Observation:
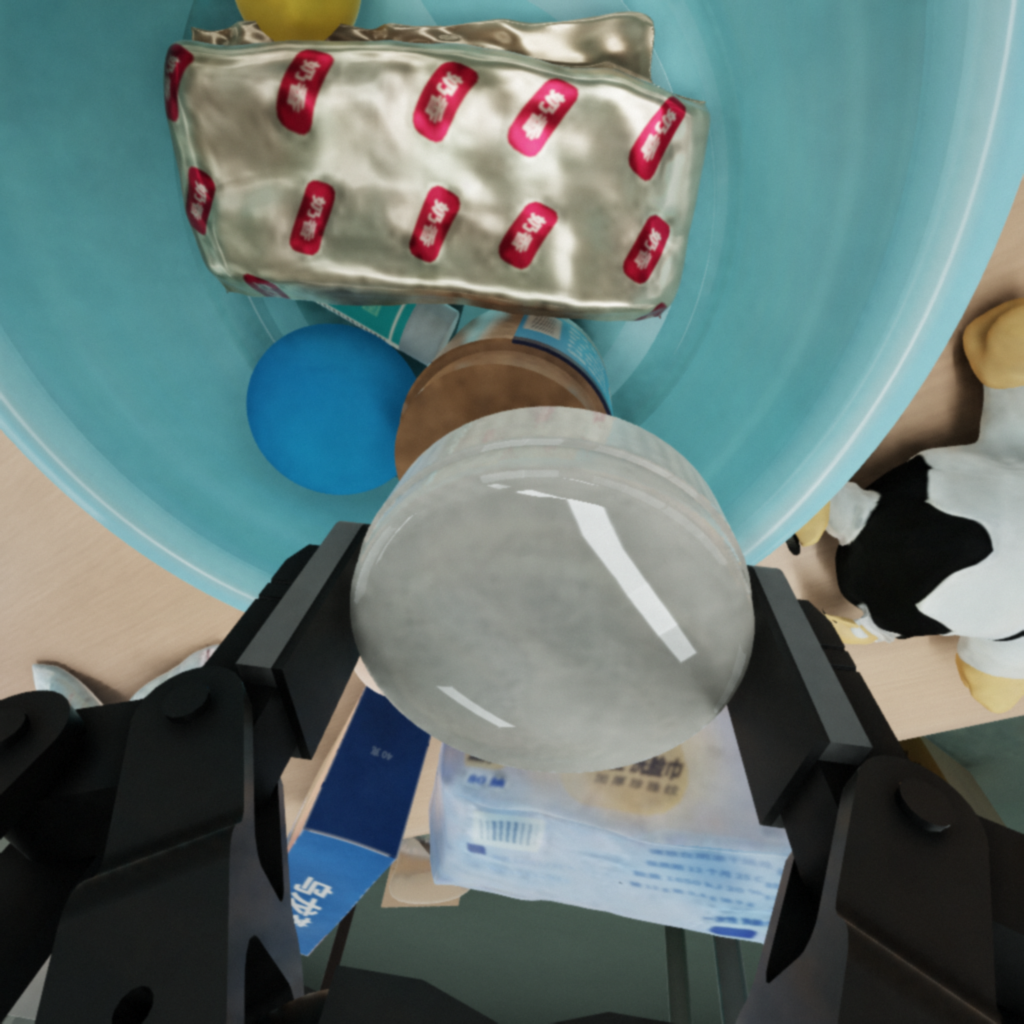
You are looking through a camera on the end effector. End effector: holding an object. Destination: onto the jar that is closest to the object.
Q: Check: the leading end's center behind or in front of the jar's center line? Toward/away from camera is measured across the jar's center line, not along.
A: in front
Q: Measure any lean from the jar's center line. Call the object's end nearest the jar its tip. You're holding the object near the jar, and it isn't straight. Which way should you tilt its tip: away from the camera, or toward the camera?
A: toward
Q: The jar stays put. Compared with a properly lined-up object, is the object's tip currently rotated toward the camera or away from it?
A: The tip is rotated 3° away from the camera.
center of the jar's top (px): (498, 470)
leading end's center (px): (549, 570)
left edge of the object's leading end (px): (383, 536)
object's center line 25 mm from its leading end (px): (541, 661)
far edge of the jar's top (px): (485, 554)
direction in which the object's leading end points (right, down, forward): [0.12, -0.50, 0.86]
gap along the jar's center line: 46.1 mm
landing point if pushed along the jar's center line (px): (558, 467)
